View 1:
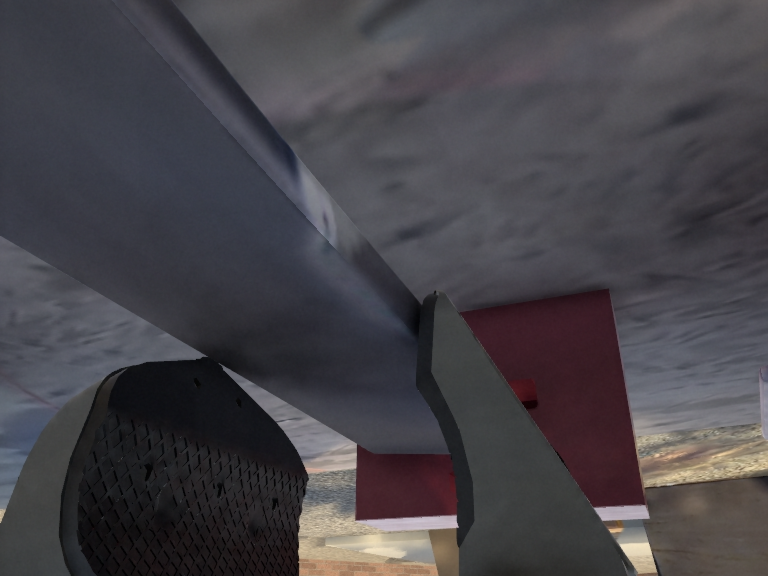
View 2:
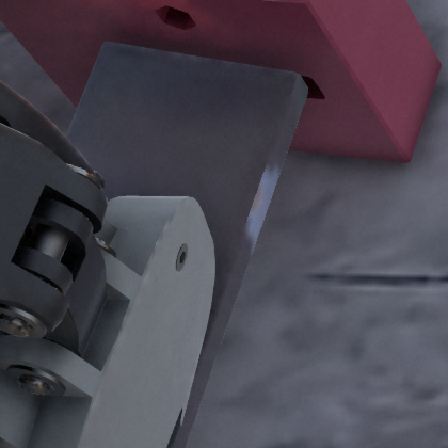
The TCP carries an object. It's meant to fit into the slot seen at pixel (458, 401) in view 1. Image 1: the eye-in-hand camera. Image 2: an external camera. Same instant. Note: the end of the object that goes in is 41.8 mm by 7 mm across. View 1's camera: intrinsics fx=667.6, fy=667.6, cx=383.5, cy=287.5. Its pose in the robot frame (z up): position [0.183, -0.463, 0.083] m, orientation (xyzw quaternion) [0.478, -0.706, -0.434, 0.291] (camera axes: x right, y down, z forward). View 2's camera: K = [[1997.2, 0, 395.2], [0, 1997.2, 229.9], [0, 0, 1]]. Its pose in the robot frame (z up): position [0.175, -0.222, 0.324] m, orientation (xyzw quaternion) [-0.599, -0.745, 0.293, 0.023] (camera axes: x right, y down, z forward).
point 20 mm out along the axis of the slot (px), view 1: (436, 379)
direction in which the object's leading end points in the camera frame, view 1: [0.37, 0.43, 0.83]
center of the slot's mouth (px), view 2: (221, 79)
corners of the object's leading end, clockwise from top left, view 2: (103, 37), (301, 66), (311, 85), (116, 57)
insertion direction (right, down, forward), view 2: [0.28, -0.88, 0.39]
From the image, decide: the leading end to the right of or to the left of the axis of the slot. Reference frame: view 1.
left
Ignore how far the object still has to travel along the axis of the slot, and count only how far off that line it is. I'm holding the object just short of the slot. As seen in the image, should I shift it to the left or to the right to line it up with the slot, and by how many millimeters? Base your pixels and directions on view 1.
To the right, 3.3 mm
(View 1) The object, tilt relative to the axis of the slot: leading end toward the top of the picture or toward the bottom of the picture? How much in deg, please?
0 degrees
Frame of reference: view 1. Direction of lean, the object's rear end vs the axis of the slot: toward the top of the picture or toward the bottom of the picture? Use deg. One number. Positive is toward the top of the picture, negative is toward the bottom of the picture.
0
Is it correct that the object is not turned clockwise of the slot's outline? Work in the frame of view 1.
No
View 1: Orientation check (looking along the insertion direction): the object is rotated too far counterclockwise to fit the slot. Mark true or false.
False
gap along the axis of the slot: 3.0 mm
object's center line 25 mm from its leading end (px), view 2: (162, 177)
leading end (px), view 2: (206, 61)
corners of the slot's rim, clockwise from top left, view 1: (386, 395), (535, 377), (538, 407), (386, 423)
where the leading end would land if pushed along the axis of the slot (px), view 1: (449, 444)
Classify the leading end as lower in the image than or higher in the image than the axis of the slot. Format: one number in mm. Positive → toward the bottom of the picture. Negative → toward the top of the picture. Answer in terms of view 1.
11.8
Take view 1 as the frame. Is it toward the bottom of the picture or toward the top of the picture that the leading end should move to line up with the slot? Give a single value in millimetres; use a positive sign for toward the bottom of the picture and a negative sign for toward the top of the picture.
-11.8
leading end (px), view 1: (446, 442)
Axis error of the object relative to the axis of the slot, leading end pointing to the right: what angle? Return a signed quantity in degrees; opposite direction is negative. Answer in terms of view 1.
0
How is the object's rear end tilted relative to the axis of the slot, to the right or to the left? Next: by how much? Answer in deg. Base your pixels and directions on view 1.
0 degrees
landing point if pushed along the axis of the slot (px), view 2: (211, 47)
